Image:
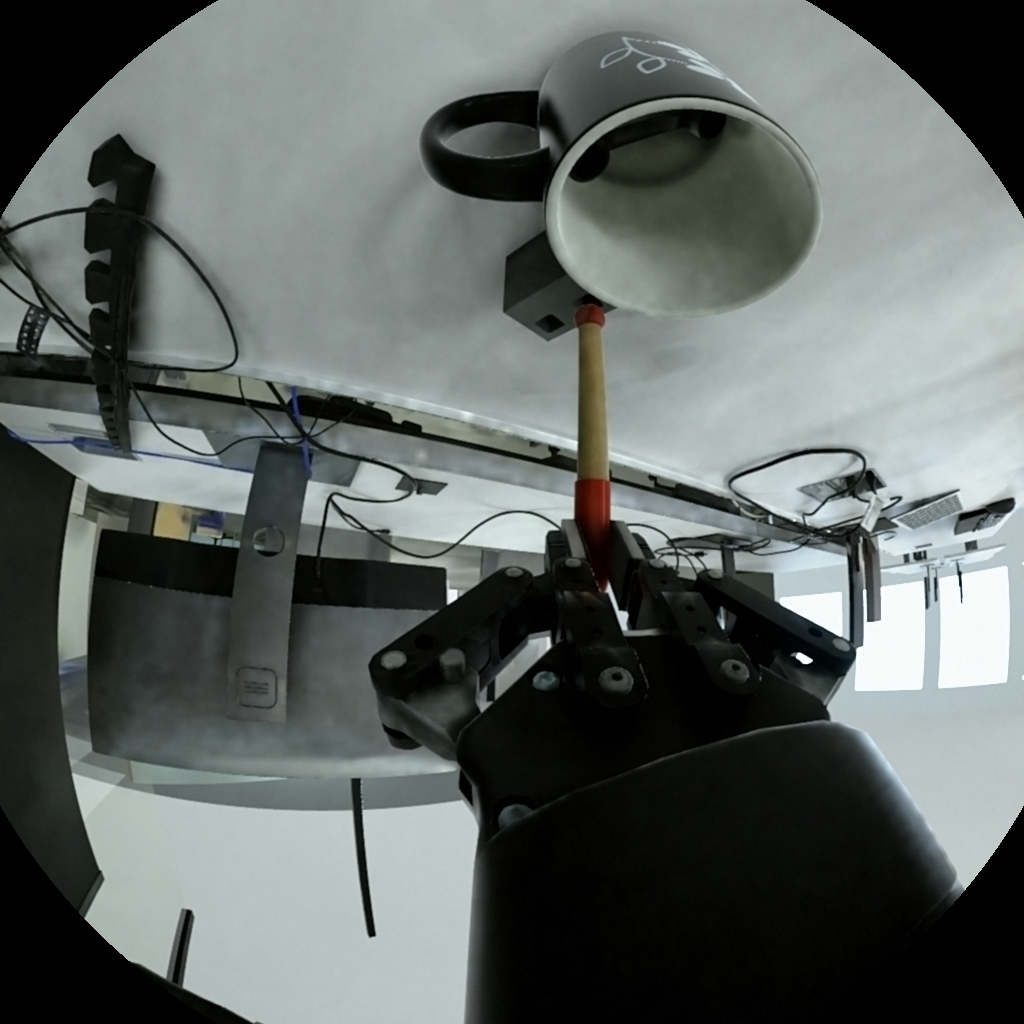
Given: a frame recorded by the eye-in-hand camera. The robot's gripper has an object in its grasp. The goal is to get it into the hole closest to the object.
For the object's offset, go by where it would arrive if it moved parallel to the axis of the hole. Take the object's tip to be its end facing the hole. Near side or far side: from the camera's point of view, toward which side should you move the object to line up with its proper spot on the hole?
Far side

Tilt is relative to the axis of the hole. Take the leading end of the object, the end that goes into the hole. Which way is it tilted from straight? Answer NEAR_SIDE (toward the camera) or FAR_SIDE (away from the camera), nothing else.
NEAR_SIDE

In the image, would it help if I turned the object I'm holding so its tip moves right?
No

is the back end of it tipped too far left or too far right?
left
